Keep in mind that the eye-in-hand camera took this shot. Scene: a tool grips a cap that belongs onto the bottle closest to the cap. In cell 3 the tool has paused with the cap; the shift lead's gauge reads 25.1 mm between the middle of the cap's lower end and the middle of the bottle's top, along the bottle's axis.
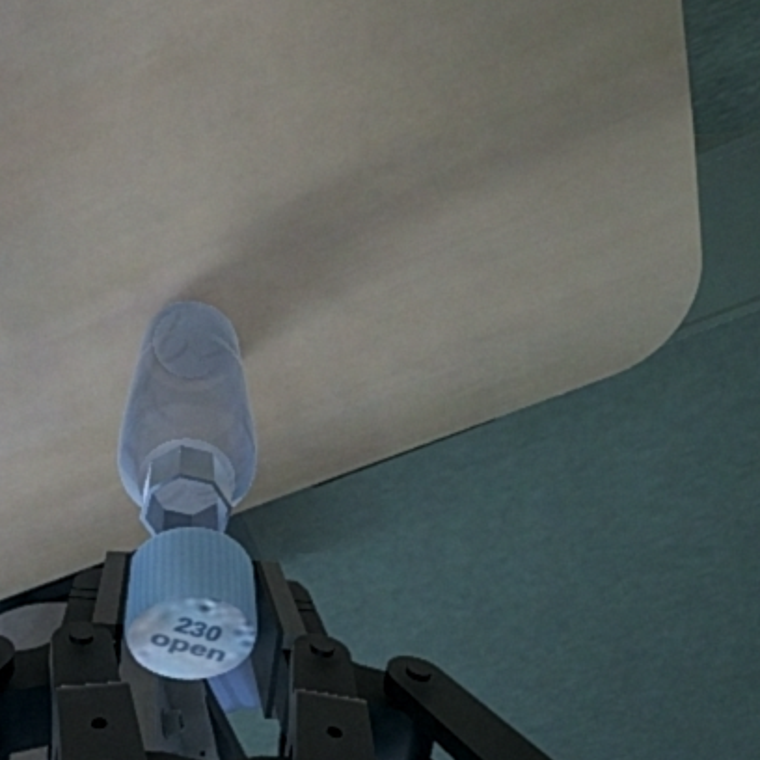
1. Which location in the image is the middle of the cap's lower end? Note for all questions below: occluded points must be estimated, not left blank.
(190,571)
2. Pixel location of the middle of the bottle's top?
(186,513)
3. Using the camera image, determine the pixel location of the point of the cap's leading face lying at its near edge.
(191,525)
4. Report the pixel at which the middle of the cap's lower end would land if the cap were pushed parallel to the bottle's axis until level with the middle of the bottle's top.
(191,519)
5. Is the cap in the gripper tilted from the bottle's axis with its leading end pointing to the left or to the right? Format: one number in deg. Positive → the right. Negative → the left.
-1
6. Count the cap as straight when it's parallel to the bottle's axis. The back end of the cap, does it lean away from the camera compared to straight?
Yes
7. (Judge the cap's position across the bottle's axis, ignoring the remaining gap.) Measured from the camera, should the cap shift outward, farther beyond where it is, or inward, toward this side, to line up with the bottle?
Inward
